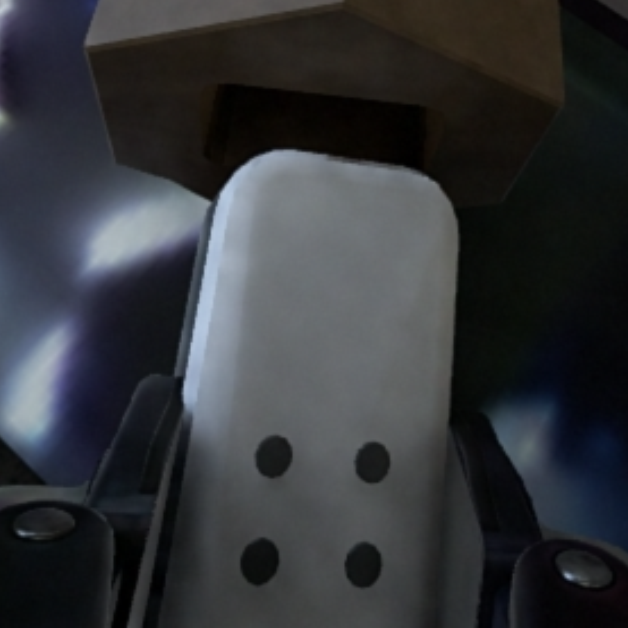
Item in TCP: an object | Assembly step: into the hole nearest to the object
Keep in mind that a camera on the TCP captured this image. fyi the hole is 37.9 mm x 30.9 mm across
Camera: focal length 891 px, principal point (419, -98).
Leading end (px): (333, 170)
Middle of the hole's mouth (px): (319, 138)
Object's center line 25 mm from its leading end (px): (311, 356)
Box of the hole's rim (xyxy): [197, 79, 453, 186]
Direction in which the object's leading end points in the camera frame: [0.08, -0.88, 0.47]
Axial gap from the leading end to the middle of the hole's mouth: 8 mm
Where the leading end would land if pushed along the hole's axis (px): (338, 122)
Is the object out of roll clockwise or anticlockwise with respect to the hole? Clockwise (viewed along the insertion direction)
Clockwise
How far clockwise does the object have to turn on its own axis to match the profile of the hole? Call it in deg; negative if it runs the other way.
-10
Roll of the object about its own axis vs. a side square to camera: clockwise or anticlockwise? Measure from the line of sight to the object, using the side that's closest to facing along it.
Clockwise
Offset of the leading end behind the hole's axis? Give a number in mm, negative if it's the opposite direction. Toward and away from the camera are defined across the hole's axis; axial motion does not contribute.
-6
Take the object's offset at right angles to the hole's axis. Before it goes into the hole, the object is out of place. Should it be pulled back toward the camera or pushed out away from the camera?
Pushed out
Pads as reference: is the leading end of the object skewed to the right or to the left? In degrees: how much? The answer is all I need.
1 deg left
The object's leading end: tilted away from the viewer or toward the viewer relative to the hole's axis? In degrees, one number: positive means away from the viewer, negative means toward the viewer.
-11
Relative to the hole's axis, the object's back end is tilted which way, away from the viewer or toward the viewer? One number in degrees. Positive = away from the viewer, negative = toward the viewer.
11
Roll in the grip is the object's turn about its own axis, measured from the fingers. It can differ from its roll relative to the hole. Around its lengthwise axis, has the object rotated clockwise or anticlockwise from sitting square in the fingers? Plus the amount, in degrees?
10 deg clockwise
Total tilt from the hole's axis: 11 deg
